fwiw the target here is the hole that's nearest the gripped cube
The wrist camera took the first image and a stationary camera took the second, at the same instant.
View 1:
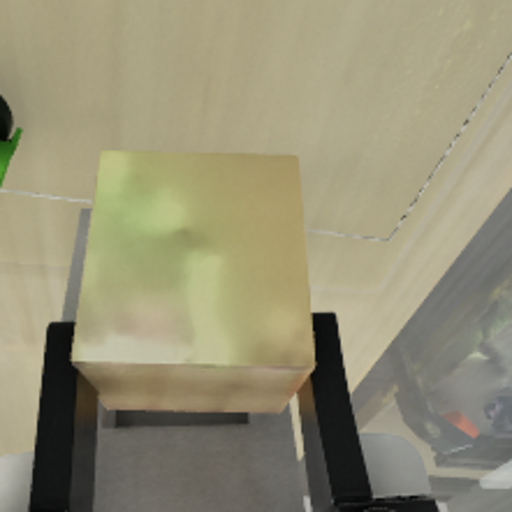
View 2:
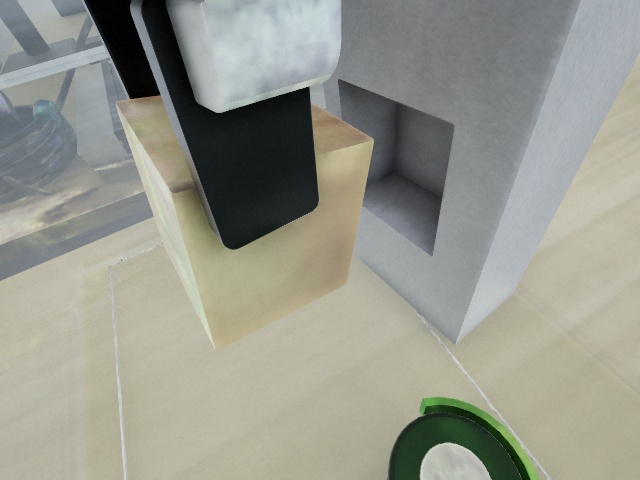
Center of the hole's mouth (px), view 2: (386, 170)

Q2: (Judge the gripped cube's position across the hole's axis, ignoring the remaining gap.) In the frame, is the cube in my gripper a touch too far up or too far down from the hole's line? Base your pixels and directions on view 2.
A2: up
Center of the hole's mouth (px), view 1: (180, 350)
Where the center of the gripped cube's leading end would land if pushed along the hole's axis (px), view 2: (376, 149)
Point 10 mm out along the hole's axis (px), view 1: (179, 335)

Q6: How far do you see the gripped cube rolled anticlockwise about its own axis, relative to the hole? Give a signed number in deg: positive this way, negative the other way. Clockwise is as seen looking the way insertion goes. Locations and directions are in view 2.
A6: -3

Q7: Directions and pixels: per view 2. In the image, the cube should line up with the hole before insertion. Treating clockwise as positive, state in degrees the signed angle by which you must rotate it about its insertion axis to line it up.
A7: -3°
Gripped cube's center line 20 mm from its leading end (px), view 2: (257, 202)
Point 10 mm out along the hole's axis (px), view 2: (365, 183)
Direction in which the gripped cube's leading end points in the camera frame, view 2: [0.82, -0.34, 0.46]
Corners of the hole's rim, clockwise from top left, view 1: (114, 289), (245, 287), (259, 424), (100, 428)
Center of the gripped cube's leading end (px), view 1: (196, 321)
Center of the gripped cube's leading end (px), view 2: (313, 185)

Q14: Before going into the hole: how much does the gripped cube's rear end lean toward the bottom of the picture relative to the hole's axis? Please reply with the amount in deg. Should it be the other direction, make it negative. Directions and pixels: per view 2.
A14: -9

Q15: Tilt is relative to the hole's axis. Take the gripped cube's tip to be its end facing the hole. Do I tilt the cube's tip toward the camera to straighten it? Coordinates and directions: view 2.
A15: Yes.

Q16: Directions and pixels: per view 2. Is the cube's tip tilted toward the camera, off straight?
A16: No.
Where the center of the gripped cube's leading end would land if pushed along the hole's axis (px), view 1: (196, 367)
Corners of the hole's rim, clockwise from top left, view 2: (337, 78), (454, 124), (432, 257), (349, 196)
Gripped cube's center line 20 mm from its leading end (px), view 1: (196, 294)
